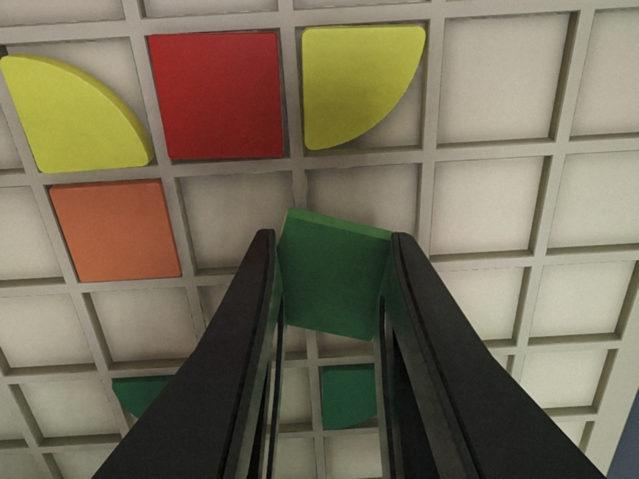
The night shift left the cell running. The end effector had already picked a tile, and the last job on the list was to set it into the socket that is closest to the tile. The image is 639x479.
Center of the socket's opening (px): (363, 219)
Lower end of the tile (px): (331, 271)
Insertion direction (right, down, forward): [-0.03, -0.48, 0.88]
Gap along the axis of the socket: 16 mm
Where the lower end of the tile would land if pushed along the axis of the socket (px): (327, 235)
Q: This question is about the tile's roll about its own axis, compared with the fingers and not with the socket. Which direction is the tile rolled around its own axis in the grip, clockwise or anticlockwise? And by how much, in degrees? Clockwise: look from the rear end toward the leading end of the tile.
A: 14° clockwise
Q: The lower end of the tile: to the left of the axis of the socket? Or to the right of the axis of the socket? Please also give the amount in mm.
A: 9 mm left
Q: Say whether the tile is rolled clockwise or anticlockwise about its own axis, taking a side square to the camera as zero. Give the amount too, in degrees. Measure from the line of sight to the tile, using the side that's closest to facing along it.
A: 20° clockwise
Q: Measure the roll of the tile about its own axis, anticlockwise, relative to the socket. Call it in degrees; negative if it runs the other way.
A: -18
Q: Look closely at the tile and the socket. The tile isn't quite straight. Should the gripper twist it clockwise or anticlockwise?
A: anticlockwise
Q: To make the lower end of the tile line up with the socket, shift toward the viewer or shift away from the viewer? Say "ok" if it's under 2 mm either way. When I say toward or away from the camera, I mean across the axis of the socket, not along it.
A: Toward
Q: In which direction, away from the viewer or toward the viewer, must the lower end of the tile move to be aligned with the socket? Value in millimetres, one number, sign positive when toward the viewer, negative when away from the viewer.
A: 3
